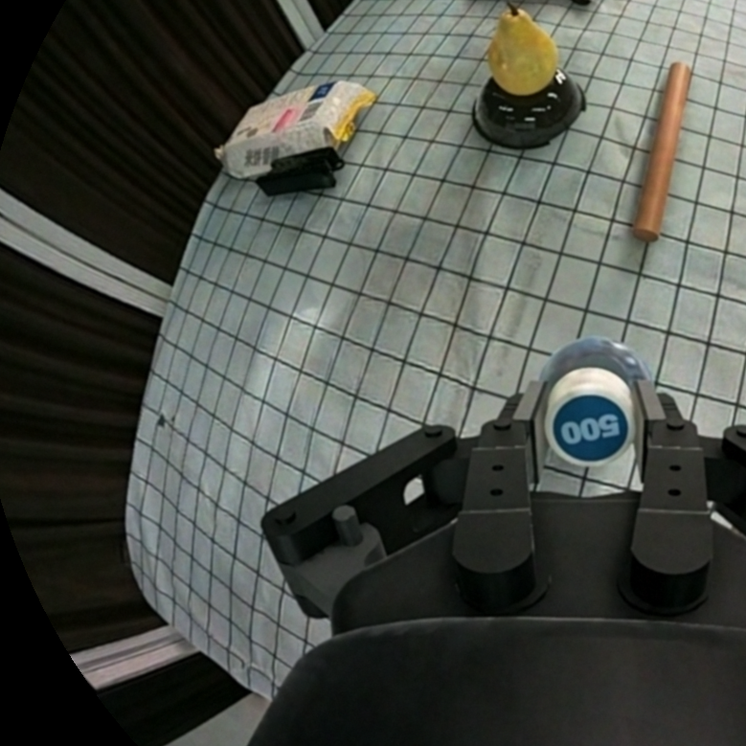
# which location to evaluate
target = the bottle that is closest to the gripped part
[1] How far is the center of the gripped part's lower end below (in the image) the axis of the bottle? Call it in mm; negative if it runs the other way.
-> 11

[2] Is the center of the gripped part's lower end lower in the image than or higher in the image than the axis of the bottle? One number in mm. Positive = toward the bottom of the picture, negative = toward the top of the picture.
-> 11

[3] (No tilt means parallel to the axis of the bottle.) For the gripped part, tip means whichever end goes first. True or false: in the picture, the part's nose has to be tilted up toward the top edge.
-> False

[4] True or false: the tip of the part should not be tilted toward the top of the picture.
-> True

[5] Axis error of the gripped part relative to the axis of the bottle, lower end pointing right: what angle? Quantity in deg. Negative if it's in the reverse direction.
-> 1
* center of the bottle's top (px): [597, 384]
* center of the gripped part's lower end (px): [590, 408]
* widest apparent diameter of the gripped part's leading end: 86 px
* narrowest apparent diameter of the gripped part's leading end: 78 px
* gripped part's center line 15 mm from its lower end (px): [590, 426]
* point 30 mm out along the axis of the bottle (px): [599, 374]
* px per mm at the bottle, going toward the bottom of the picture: 2.4

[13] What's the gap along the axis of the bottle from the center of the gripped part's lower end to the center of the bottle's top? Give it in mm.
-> Hard to tell from nearly end-on: about 10 to 29 mm. A look from the side would settle it.
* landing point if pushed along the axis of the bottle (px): [590, 411]
